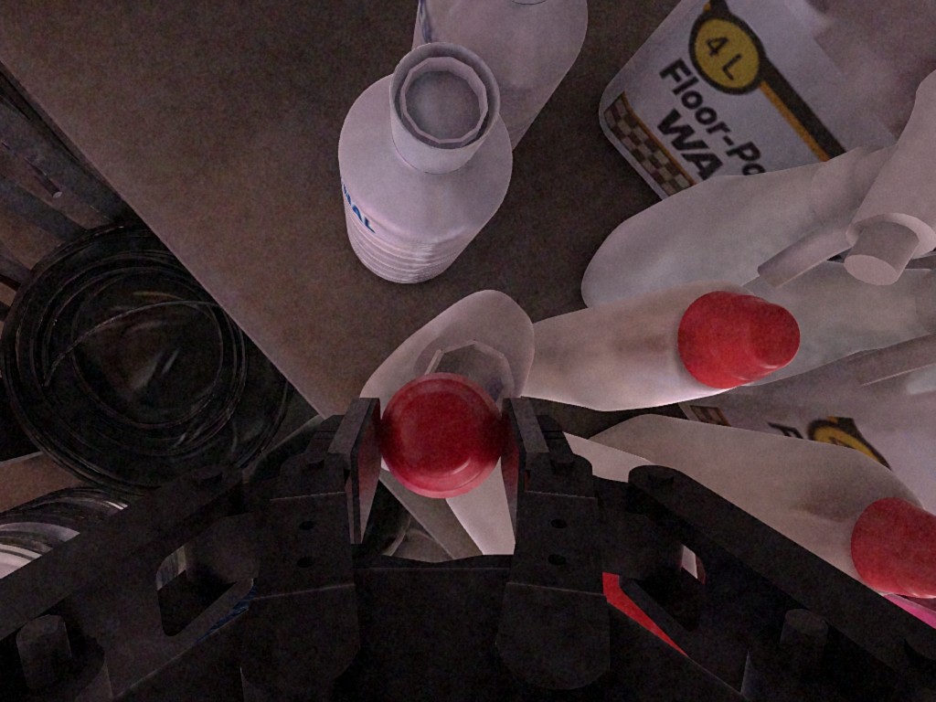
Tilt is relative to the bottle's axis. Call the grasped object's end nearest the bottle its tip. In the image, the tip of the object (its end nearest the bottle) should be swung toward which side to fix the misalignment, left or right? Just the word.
left
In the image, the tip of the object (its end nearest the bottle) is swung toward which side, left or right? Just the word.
right
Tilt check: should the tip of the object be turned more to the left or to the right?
left
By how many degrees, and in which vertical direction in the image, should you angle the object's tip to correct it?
7° up
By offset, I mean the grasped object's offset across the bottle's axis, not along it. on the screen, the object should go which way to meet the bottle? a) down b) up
b
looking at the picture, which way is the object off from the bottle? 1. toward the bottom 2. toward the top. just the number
1
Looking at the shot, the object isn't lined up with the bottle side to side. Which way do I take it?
Right
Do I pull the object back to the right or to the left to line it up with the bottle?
right
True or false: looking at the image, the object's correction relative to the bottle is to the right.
True
